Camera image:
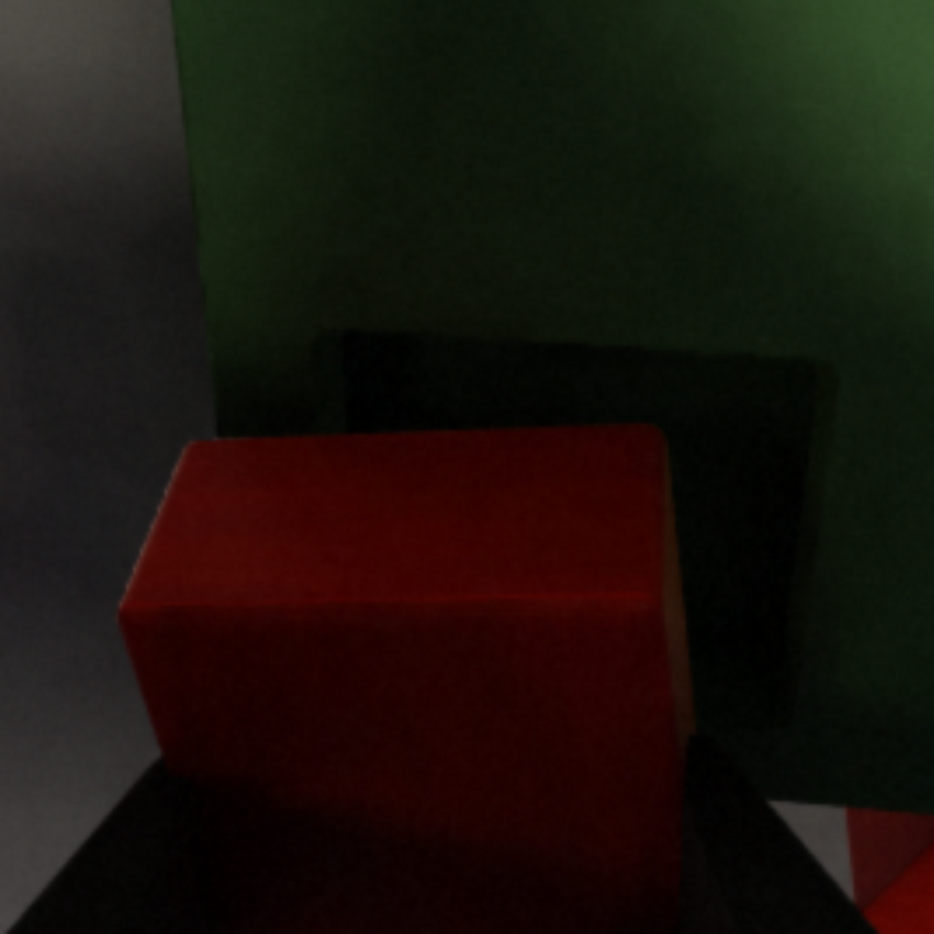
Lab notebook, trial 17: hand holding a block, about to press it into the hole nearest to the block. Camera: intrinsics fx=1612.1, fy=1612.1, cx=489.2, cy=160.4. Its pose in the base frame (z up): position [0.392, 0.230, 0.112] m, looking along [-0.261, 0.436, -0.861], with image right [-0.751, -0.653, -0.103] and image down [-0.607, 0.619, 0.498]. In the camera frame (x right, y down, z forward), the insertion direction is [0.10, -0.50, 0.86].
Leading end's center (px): (452, 606)
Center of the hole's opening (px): (566, 542)
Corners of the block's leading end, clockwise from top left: (179, 435), (665, 416), (700, 762), (275, 764)
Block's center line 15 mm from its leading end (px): (421, 789)
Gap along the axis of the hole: 4.1 mm
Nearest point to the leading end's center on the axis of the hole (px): (562, 585)
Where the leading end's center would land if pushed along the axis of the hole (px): (459, 564)
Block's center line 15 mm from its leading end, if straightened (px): (421, 789)
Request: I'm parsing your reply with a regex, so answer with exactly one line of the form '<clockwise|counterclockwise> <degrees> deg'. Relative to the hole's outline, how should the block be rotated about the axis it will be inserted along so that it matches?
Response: clockwise 7.7 deg
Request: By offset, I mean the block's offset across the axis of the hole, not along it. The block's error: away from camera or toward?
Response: Away from the camera.
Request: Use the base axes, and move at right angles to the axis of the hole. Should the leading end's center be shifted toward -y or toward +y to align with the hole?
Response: -y
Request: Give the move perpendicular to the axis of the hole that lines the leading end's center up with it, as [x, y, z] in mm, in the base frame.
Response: [-3.8, -7.0, 0.0]
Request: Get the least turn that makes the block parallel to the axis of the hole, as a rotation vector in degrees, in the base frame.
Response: [0, 0, 0]
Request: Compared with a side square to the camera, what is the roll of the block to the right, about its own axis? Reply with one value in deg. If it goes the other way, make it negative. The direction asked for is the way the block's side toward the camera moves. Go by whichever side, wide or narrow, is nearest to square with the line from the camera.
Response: -15.2
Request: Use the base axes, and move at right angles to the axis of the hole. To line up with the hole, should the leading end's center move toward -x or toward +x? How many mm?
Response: -x, 3.8 mm
